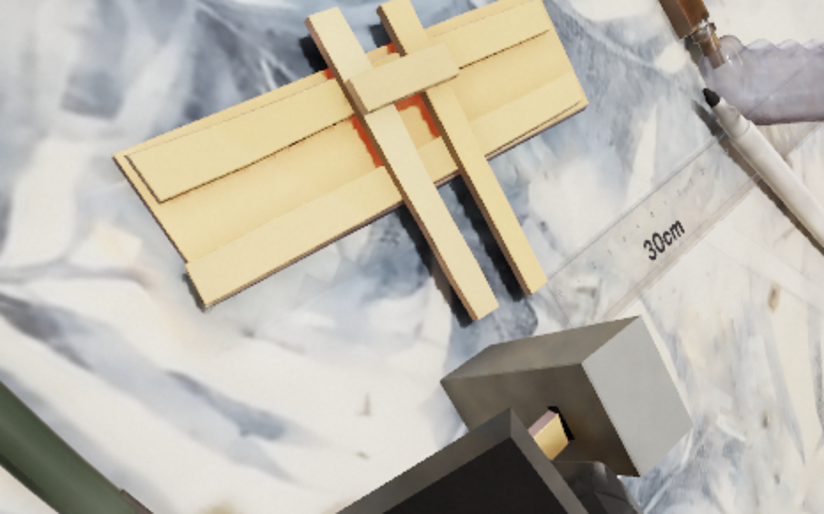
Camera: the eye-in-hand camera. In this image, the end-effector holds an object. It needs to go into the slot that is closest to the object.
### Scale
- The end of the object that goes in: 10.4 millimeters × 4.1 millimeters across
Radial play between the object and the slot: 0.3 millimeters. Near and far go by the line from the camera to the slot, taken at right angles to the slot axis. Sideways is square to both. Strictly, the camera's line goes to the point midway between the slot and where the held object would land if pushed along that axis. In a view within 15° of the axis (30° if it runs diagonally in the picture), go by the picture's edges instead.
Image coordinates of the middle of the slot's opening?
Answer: (561, 423)
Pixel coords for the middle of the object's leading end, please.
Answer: (560, 426)
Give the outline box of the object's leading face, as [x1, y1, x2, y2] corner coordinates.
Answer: [548, 410, 572, 441]
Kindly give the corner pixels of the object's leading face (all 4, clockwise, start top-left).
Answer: (548, 410), (558, 414), (572, 441), (562, 437)
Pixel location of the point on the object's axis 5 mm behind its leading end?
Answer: (547, 438)
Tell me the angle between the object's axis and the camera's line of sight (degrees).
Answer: 68°
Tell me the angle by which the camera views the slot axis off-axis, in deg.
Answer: 60°
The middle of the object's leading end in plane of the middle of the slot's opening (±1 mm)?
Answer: yes
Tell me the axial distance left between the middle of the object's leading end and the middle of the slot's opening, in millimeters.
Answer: 0.8 mm
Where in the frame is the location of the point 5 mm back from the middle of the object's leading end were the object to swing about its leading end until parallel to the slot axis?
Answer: (547, 436)
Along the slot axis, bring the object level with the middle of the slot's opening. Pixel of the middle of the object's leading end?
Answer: (562, 424)
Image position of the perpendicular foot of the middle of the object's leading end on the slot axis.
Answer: (559, 425)
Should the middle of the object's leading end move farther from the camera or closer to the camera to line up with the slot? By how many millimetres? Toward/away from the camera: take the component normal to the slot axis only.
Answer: farther, 0.1 mm
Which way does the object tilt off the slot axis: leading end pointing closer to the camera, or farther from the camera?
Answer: closer
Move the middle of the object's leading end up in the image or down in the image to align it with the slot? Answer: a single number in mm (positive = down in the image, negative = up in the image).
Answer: -0.3
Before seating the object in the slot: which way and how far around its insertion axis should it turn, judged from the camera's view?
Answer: counterclockwise 17°
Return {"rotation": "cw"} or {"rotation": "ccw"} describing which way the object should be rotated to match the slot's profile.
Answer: {"rotation": "ccw"}
